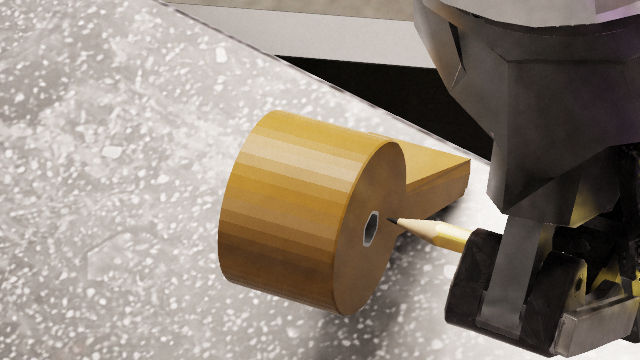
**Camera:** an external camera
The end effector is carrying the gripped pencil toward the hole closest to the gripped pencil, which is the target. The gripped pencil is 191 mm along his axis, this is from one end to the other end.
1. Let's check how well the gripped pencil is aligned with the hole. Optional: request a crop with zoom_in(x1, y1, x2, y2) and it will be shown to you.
zoom_in(350, 150, 470, 270)
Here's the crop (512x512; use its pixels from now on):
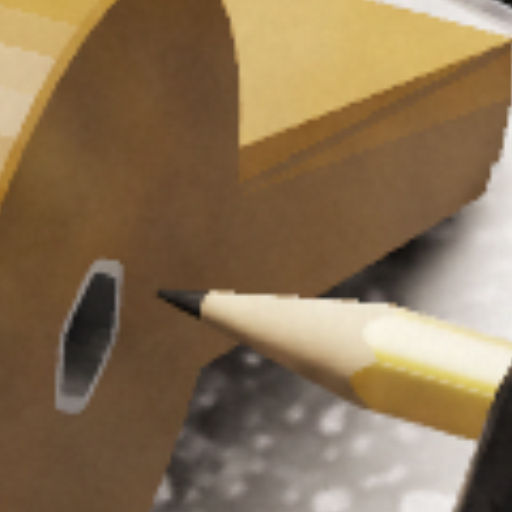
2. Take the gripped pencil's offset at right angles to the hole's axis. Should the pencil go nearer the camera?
Yes
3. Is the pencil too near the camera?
No
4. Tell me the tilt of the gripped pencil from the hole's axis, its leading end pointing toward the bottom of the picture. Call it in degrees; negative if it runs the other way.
-0.7
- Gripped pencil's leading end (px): (157, 292)
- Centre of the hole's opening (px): (88, 335)
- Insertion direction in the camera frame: [-0.91, -0.25, 0.34]
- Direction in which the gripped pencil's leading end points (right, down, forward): [-0.90, -0.26, 0.35]
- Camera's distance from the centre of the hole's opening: 64.2 cm
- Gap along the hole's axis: 1.8 mm
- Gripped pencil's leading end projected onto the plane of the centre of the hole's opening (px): (131, 285)
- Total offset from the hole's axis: 6.9 mm
